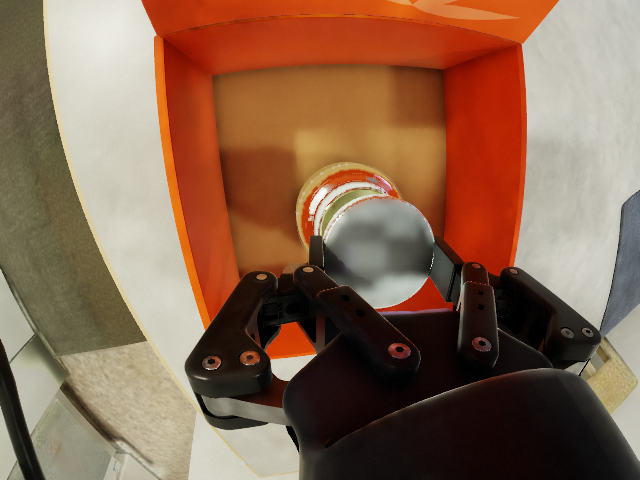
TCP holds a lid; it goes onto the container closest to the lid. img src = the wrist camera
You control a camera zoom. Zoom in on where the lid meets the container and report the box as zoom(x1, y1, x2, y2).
zoom(260, 150, 440, 330)
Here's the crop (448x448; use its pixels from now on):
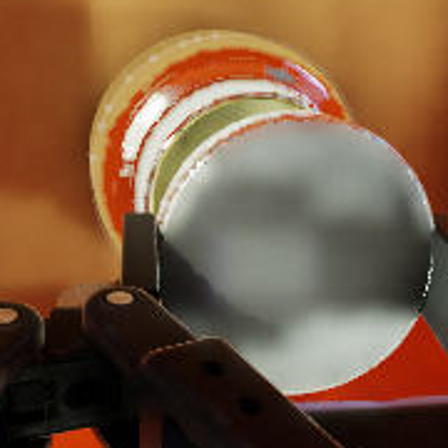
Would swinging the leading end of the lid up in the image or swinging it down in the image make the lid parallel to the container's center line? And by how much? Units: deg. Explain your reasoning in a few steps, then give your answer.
Leading end at (290, 247)
10 mm back along its center line: (298, 257)
If it were straight, that would be at (304, 263)
The difference has a component of 5.9 px up in the image
At about 4.24 px/mm, that's 5.9 / 4.24 = 1.4 mm
Its tail end leans asin(1.4 / 10) = 8° that way, so its leading end points down in the image
Answer: 8 degrees up
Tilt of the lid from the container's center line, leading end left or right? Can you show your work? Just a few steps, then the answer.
Leading end at (290, 247)
10 mm back along its center line: (298, 257)
If it were straight, that would be at (304, 263)
The difference has a component of 5.7 px left
At about 4.29 px/mm, that's 5.7 / 4.29 = 1.3 mm
Its tail end leans asin(1.3 / 10) = 7° that way, so its leading end points right
Answer: right
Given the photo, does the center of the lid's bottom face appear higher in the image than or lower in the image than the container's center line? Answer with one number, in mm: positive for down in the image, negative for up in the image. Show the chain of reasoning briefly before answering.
Leading end at (290, 247), container at (254, 201)
Gap along the axis ≈ 28.1 mm
Pushed straight on, it lands at (258, 210)
Its miss has a component of 8.9 px down in the image
Scale that way ≈ 3.59 px/mm
Offset = 8.9 / 3.59 = 2.5 mm
Answer: 2.5
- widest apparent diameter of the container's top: 219 px
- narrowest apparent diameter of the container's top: 200 px
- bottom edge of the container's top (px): (249, 302)
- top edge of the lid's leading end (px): (294, 109)
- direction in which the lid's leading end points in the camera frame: [0.00, -0.19, 0.98]
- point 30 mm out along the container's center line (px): (288, 240)
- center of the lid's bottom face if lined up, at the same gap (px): (286, 237)
